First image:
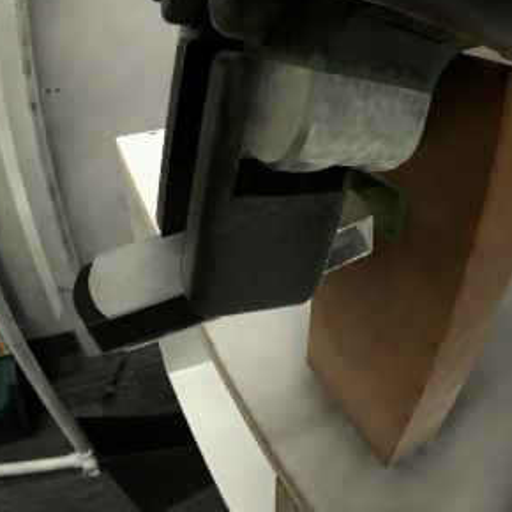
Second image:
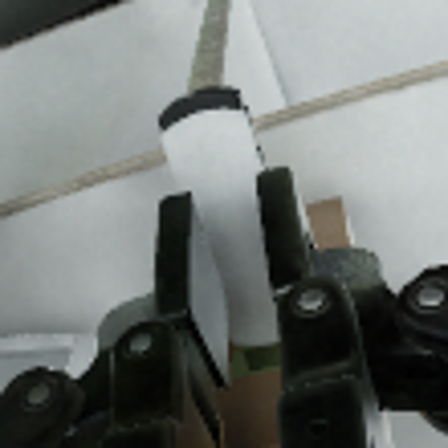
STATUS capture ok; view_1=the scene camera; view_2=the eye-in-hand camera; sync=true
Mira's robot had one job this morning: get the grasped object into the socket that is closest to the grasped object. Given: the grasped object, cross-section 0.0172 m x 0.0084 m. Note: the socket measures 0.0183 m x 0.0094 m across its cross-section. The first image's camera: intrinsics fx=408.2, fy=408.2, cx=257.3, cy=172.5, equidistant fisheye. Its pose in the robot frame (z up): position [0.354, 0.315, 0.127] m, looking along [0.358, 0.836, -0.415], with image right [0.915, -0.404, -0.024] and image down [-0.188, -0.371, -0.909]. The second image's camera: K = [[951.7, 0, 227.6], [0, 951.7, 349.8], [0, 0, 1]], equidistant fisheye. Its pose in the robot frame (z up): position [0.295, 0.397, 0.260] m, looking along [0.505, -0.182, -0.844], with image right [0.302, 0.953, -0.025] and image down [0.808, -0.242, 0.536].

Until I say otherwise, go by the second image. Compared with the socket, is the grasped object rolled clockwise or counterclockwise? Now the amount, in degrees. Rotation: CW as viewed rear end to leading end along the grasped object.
Counterclockwise, 0.5 deg
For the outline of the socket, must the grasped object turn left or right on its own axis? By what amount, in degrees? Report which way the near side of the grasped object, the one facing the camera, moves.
Left, 0.5 deg
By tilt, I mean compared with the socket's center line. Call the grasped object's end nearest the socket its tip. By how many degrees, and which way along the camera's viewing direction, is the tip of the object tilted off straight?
6.9° toward the camera
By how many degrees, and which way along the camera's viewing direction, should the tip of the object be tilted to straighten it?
6.9° away from the camera
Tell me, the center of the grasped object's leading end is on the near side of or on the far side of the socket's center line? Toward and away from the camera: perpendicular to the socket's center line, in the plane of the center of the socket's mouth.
Far side
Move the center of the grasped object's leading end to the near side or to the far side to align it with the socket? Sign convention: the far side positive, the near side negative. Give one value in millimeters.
-2
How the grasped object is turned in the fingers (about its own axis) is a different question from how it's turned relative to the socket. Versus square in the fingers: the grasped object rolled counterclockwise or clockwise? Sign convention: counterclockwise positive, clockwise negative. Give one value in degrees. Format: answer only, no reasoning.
0.3
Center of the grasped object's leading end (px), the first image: [360, 206]
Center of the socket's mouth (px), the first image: [366, 195]
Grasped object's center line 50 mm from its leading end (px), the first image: [111, 299]
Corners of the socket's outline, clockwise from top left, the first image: [342, 157], [399, 193], [392, 237], [339, 196]
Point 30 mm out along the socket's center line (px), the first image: [224, 232]
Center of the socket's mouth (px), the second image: [282, 352]
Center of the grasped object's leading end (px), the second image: [277, 341]
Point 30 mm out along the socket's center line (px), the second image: [241, 229]
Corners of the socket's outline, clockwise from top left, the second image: [242, 350], [322, 330], [325, 354], [241, 374]
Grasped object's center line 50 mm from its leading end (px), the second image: [205, 120]
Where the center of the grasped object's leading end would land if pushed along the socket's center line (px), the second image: [279, 348]
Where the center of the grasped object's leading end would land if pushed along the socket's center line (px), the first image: [367, 204]
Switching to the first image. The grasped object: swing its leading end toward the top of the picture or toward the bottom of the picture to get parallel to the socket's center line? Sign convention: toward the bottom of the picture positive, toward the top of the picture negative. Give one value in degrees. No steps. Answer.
5.8
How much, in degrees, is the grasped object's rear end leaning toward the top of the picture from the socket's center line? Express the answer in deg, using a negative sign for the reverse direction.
-5.8
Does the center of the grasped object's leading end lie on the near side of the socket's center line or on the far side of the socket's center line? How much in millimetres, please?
0 mm
